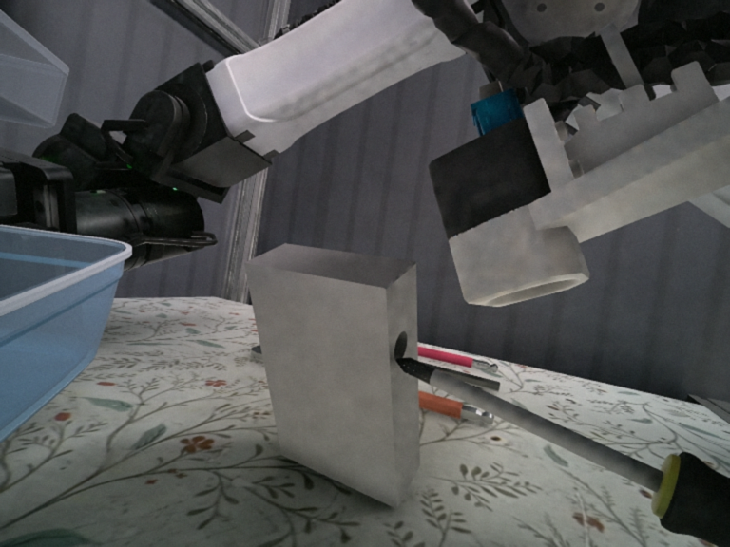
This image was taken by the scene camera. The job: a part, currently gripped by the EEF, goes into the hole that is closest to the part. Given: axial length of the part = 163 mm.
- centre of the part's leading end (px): (396,359)
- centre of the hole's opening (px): (400,346)
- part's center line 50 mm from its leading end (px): (545,428)
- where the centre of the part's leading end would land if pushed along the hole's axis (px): (396,359)

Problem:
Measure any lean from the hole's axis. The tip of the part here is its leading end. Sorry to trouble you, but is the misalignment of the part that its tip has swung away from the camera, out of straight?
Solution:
Yes

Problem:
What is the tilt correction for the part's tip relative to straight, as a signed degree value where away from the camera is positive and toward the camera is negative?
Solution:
-4°

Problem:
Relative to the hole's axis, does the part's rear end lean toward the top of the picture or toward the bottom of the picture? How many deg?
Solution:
down, 9°

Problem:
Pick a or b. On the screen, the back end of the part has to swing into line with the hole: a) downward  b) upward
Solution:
b
